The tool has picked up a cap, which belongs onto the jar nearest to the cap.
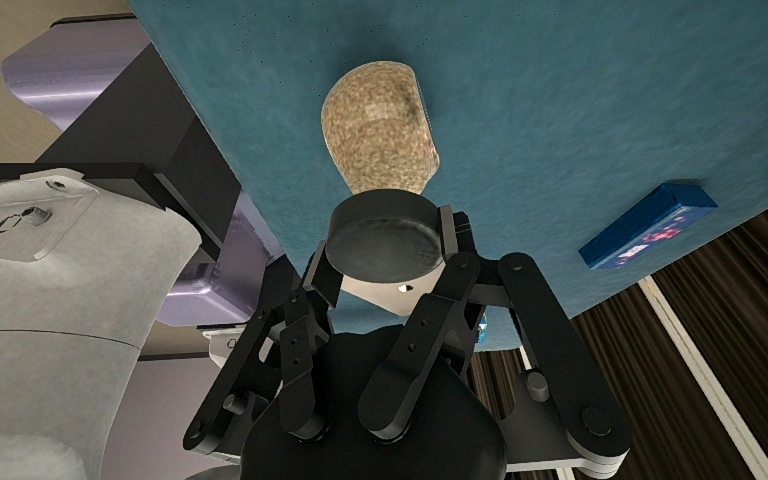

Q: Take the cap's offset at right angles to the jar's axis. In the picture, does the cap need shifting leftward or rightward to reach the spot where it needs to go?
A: It needs shifting rightward.
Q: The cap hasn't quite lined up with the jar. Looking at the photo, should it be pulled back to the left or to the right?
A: It should be pulled back to the right.
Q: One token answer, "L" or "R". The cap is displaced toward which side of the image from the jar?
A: L
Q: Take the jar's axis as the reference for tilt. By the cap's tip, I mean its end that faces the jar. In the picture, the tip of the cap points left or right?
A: right
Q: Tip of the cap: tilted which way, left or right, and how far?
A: 1.8° to the right
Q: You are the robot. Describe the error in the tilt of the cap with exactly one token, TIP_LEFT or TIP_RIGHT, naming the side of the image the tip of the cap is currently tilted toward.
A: TIP_RIGHT
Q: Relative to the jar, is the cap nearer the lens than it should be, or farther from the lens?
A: Nearer
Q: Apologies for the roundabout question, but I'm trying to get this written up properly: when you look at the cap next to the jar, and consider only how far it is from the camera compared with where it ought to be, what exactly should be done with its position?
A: Move it farther from the camera
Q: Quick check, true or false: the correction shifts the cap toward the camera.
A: False
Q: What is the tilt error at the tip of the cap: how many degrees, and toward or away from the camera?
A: 2.4° away from the camera
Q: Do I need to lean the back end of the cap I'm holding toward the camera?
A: No.
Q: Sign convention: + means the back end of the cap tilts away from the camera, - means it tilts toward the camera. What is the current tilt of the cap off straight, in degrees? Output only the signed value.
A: -2.4
